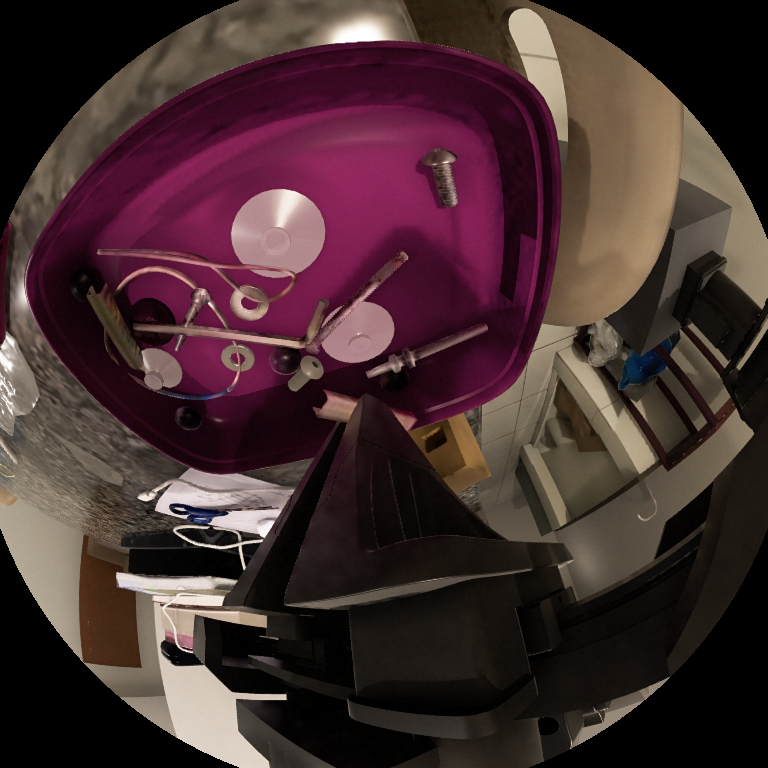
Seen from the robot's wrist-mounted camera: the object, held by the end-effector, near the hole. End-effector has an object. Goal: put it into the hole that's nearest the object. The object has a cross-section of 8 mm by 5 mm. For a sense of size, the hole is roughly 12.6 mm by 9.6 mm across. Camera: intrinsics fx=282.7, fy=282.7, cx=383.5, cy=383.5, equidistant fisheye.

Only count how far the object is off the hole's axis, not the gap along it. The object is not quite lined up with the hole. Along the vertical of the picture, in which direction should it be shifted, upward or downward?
Downward

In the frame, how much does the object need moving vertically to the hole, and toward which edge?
1.8 mm, toward the bottom edge

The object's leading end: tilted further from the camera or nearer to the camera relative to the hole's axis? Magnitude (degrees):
4° further

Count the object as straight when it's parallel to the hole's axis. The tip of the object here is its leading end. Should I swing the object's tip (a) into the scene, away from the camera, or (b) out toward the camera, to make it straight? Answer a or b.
b

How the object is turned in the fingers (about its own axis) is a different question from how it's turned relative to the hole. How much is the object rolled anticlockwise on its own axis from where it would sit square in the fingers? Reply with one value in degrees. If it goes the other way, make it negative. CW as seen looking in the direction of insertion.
+14

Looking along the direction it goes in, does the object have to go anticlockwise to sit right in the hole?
No

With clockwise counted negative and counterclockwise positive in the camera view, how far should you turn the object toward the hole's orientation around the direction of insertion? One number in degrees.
-16°

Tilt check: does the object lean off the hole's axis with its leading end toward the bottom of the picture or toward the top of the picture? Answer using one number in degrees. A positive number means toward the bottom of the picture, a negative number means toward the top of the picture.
-9

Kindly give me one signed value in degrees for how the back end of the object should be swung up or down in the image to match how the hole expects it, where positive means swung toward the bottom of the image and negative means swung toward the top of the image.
-9°

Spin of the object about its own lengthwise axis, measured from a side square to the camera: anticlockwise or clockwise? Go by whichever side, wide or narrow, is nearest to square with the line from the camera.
Clockwise

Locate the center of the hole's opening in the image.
(434, 439)

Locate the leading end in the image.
(409, 423)

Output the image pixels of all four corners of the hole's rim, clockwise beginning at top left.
(421, 437), (441, 424), (447, 441), (426, 454)

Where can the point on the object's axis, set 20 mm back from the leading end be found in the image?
(377, 416)

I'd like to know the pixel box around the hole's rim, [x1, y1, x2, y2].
[421, 424, 447, 454]

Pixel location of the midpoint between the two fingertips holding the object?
(362, 407)

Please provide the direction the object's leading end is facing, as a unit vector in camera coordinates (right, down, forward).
[0.68, 0.23, 0.70]

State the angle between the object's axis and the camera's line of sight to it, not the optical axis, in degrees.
39

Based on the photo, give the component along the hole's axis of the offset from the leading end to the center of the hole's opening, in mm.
21.8

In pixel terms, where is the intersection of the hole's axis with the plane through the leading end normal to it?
(407, 426)

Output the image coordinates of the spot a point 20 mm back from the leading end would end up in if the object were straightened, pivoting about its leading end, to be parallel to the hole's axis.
(378, 407)

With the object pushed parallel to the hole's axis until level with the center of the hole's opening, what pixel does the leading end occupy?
(435, 436)
